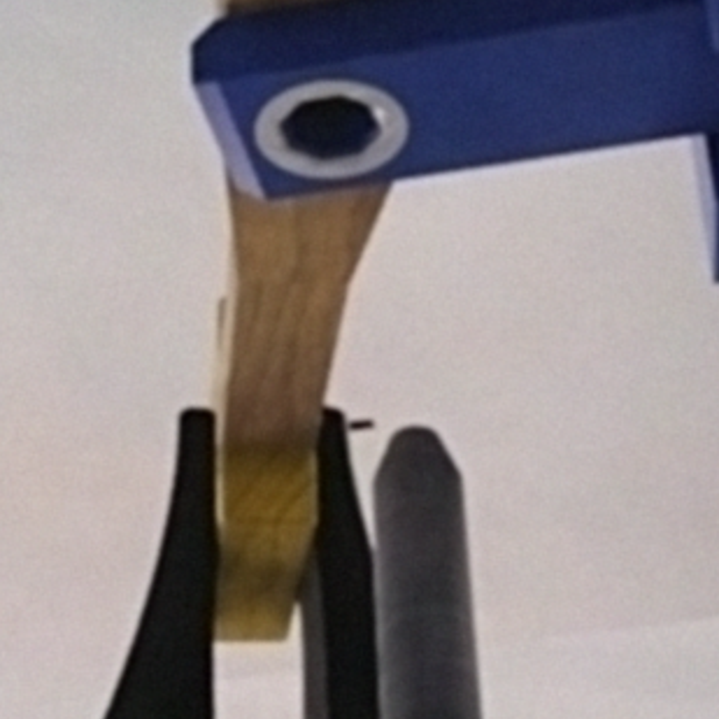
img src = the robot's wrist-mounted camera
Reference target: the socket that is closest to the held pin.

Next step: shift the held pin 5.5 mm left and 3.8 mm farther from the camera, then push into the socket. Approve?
No. Tilt the held pin's tail end 11 deg farther from the camera, pivoting on its leading end. Then make that move, and slide it straight in.
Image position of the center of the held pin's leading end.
(414, 438)
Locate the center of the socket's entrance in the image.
(330, 130)
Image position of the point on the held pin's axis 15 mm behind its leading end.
(423, 580)
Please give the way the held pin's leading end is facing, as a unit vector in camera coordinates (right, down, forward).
[-0.04, -0.82, 0.57]
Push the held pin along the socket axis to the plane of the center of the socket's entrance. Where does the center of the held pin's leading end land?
(385, 101)
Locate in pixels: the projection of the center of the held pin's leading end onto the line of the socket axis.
(354, 463)
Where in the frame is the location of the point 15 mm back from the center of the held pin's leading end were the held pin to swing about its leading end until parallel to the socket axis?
(428, 596)
